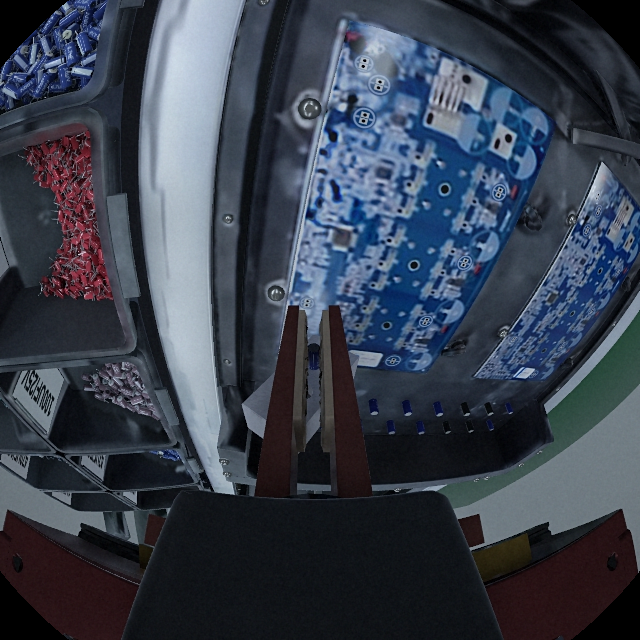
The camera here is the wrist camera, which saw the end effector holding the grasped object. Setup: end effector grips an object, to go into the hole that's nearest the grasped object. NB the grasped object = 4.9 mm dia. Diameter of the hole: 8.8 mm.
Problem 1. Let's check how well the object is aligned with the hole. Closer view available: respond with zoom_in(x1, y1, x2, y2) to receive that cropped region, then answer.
zoom_in(270, 310, 380, 420)
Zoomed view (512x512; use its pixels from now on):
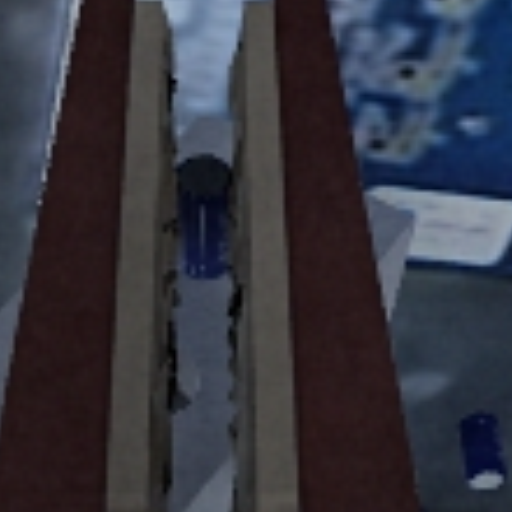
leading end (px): (205,259)
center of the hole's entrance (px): (152,378)
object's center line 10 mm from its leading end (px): (203,183)
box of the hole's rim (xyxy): [105, 340, 199, 417]
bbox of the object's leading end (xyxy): [174, 235, 235, 285]
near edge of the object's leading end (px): (203,285)
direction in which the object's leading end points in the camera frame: [0.00, 0.70, 0.71]
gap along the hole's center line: 20.1 mm
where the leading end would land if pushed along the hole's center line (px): (191,396)
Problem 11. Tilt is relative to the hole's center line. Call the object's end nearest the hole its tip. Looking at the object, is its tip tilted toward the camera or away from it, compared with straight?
away
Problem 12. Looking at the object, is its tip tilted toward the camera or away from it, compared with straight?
away
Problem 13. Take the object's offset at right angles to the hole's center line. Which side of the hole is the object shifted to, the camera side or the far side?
The camera side, 1.8 mm.
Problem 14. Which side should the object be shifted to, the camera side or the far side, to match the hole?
The far side, 1.8 mm.
